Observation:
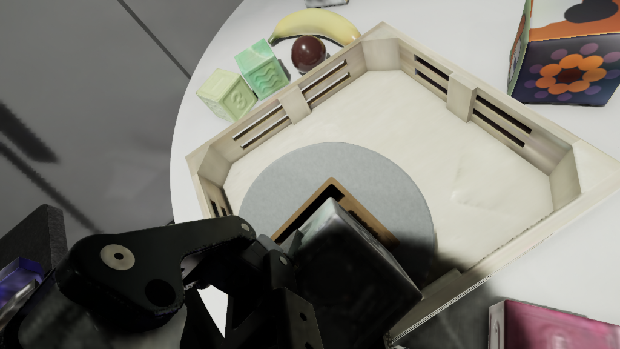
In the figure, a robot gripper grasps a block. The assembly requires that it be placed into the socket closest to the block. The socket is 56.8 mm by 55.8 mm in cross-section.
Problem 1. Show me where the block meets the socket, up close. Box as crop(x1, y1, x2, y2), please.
crop(220, 129, 440, 349)
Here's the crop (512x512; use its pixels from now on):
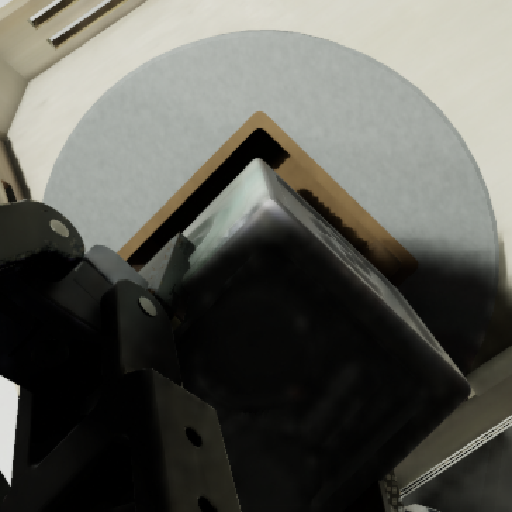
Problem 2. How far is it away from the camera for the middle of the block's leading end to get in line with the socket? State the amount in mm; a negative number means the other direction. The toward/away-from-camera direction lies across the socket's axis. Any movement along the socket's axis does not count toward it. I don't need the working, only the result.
-4.8
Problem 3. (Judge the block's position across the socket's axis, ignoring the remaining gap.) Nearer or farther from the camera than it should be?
farther
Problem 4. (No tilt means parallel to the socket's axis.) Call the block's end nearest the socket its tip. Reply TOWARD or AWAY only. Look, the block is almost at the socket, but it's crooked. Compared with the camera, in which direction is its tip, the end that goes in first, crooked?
AWAY
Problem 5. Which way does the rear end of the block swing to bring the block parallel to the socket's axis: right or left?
left
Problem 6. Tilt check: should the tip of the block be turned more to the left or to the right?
right
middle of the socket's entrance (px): [260, 264]
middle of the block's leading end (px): [258, 295]
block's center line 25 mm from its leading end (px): [263, 333]
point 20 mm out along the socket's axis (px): [258, 293]
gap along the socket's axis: 10.2 mm
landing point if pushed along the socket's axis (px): [259, 280]
